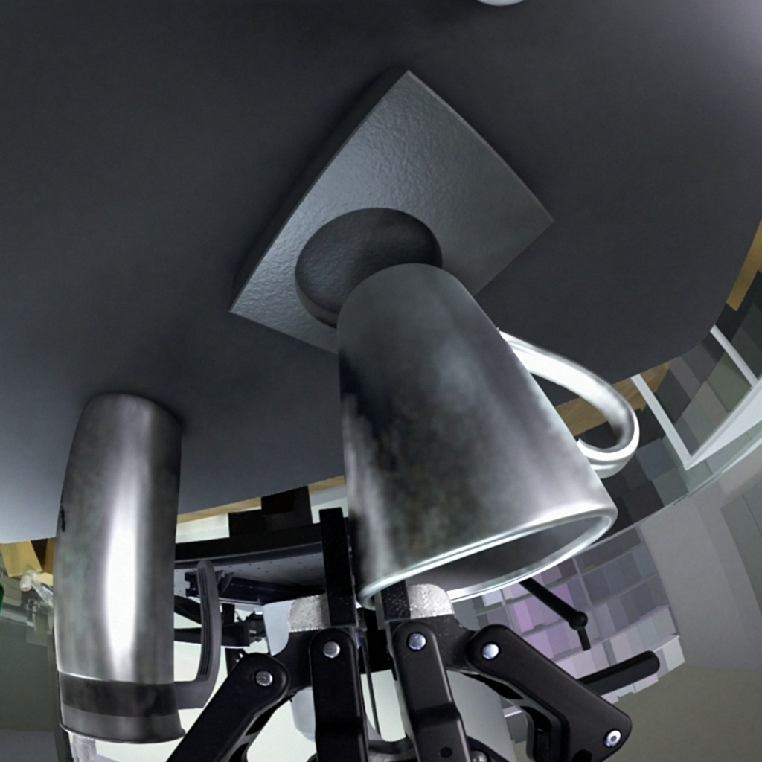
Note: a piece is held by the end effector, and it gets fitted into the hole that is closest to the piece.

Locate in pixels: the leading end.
(404, 321)
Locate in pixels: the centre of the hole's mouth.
(370, 276)
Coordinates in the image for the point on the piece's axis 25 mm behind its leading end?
(417, 354)
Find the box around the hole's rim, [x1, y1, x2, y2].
[294, 207, 442, 332]
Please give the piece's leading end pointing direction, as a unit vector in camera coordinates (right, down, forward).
[-0.18, -0.72, 0.67]
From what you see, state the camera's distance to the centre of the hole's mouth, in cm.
17.8 cm
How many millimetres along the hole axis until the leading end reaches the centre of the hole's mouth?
8.2 mm
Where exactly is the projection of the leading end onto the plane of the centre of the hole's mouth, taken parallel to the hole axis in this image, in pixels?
(400, 311)
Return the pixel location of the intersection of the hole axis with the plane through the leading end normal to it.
(374, 286)
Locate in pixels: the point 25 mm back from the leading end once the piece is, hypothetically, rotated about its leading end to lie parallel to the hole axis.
(418, 356)
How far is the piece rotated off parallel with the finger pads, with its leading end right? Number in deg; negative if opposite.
-3
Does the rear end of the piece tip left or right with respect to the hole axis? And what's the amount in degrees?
0°
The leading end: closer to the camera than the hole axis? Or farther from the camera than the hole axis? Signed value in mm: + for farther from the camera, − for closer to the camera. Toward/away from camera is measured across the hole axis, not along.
27.5
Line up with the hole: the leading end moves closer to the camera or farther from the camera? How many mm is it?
27.5 mm closer
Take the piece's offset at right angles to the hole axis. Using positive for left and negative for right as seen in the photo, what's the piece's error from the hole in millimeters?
-7.9 mm
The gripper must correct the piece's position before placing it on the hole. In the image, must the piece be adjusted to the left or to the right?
To the left
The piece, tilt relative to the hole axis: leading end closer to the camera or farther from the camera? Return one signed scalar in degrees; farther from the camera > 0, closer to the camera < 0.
4
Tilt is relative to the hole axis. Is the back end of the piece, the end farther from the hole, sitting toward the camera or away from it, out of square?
Toward the camera
